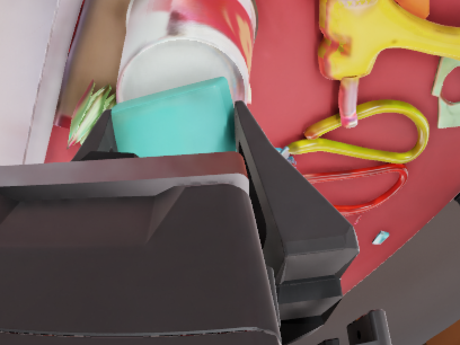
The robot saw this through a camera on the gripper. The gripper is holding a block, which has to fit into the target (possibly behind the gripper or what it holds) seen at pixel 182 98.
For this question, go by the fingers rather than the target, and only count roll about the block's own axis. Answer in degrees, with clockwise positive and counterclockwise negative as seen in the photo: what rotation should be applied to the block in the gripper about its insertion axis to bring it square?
+11°
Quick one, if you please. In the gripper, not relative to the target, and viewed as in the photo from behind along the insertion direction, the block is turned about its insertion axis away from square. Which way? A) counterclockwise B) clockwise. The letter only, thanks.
A
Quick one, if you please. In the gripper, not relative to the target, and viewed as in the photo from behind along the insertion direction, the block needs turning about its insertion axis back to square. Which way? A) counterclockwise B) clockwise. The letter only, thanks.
B
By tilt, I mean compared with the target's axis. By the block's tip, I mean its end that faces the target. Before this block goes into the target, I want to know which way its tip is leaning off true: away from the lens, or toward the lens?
Away from the lens
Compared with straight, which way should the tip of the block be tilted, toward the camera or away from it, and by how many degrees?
Toward the camera, 7°
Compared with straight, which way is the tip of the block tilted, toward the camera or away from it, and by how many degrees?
Away from the camera, 7°
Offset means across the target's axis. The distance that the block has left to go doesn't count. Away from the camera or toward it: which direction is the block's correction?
Toward the camera.
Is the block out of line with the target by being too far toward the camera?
No
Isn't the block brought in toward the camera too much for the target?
No
